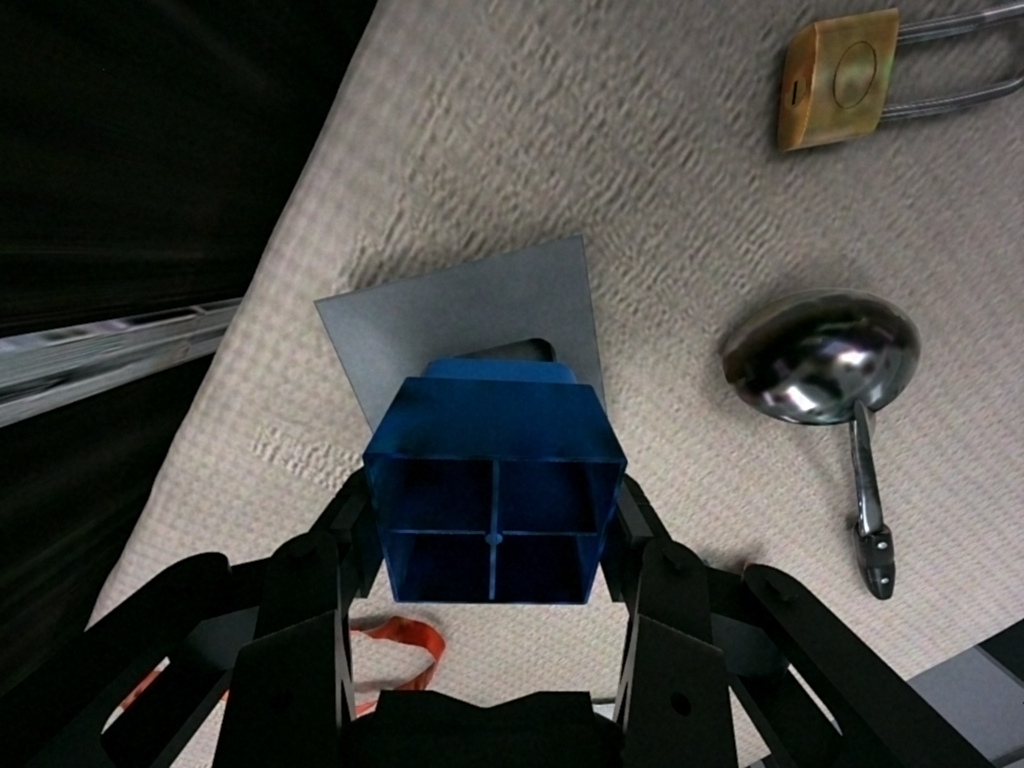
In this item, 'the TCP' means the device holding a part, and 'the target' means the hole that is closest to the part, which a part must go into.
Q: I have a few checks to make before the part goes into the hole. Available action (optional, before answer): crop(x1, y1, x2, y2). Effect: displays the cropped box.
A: crop(260, 360, 640, 740)
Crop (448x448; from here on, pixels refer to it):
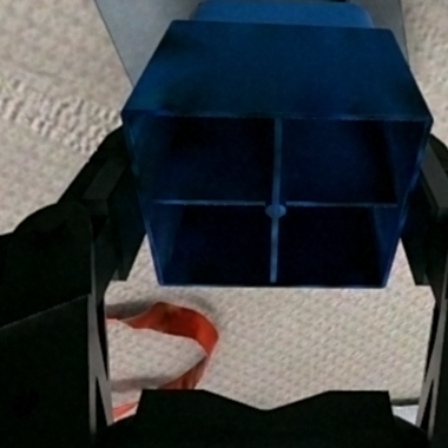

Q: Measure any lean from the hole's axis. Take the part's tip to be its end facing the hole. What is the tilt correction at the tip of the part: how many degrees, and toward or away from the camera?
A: 7° away from the camera

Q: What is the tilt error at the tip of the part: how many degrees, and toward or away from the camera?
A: 7° toward the camera

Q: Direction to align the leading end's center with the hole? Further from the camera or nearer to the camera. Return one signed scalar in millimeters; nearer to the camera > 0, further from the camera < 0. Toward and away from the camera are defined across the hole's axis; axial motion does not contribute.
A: 0

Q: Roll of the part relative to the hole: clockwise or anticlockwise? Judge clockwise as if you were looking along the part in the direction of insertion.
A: Clockwise
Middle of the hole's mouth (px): (282, 62)
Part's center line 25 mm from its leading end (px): (279, 123)
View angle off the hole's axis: 27°
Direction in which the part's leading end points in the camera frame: [-0.01, -0.48, 0.88]
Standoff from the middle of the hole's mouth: 10 mm
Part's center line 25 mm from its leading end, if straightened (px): (280, 114)
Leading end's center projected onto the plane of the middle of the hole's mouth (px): (281, 63)
